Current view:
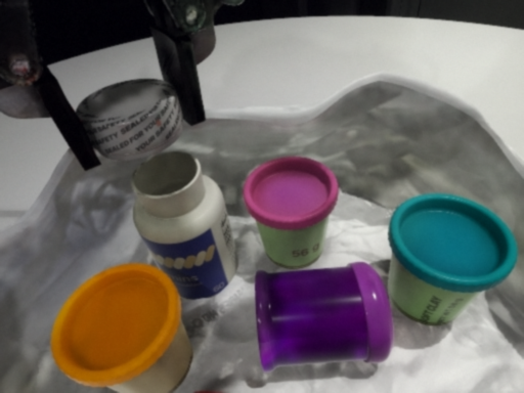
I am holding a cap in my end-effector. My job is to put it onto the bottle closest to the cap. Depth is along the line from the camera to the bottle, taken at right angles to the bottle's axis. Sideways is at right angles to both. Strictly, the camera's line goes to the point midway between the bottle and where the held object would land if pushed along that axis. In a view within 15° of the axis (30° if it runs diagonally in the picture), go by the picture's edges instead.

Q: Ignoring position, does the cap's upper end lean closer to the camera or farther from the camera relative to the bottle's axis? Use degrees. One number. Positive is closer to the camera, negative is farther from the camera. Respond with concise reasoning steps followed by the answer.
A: If it were straight, the cap would be seen about 60° from end-on
It's seen about 62° from end-on
Its upper end leans 62 - 60 = 2° farther from the camera, so its bottom points closer to the camera
Answer: -2

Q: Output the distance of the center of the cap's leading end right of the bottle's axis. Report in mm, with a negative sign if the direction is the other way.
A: -4.0

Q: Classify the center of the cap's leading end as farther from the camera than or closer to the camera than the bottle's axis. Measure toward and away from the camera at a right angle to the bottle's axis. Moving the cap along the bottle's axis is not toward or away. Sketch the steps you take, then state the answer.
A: Bottom at (140, 135), bottle at (165, 172)
Gap along the axis ≈ 19.3 mm
Pushed straight on, it lands at (154, 169)
Its miss has a component of 6.8 px farther from the camera
Scale that way ≈ 1.27 px/mm
Offset = 6.8 / 1.27 = 5.4 mm
Answer: Farther

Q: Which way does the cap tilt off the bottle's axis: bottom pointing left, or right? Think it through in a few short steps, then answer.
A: Bottom at (140, 135)
10 mm back along its center line: (132, 115)
If it were straight, that would be at (132, 115)
The difference has a component of 0.7 px right
At about 2.49 px/mm, that's 0.7 / 2.49 = 0.3 mm
Its upper end leans asin(0.3 / 10) = 2° that way, so its bottom points left
Answer: Left

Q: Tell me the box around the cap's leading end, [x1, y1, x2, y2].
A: [97, 114, 182, 161]

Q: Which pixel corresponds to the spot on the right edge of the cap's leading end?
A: (181, 123)

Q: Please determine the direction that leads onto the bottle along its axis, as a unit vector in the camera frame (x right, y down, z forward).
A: [0.10, 0.70, 0.70]

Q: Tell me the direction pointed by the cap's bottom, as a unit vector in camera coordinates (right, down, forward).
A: [0.09, 0.73, 0.68]

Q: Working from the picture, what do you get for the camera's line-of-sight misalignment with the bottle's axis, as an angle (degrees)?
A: 53 degrees
